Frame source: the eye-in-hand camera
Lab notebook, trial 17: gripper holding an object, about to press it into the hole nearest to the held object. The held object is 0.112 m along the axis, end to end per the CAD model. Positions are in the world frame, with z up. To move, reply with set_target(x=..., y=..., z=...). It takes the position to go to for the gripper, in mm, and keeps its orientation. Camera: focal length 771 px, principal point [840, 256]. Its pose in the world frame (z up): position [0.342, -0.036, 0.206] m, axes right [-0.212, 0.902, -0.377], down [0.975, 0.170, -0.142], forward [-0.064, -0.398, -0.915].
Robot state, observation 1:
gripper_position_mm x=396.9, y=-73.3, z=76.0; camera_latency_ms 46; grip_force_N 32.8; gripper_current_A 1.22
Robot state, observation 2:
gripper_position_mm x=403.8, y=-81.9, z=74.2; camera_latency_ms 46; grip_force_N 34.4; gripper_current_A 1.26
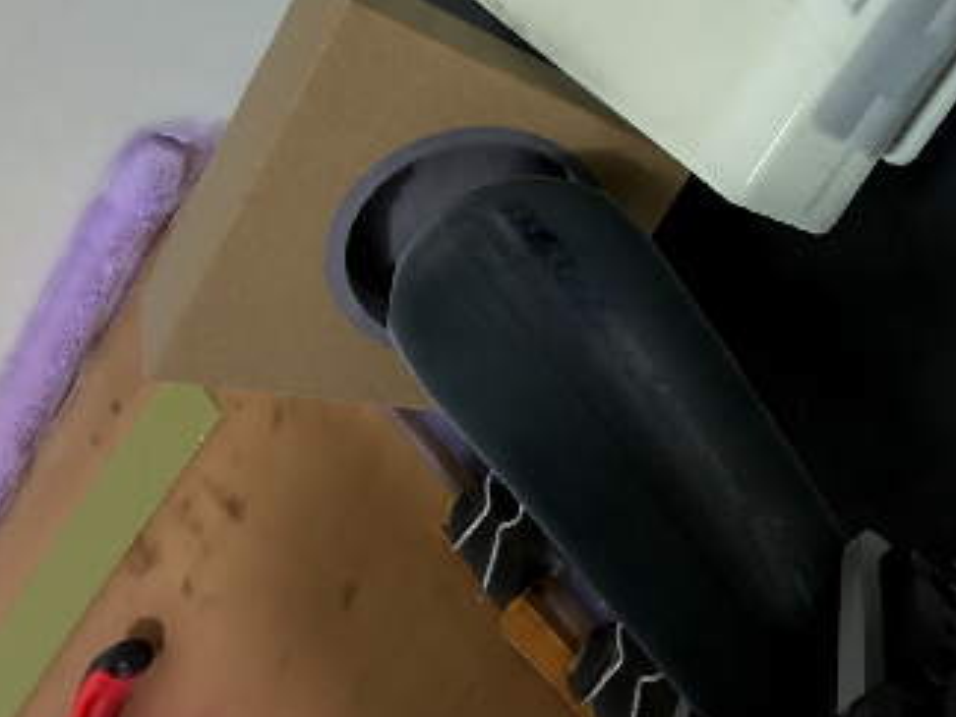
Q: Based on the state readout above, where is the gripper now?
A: x=403.8, y=-81.9, z=74.2
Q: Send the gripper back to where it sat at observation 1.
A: set_target(x=396.9, y=-73.3, z=76.0)
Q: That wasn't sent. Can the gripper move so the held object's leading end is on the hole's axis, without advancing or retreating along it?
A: set_target(x=410.5, y=-83.6, z=69.4)
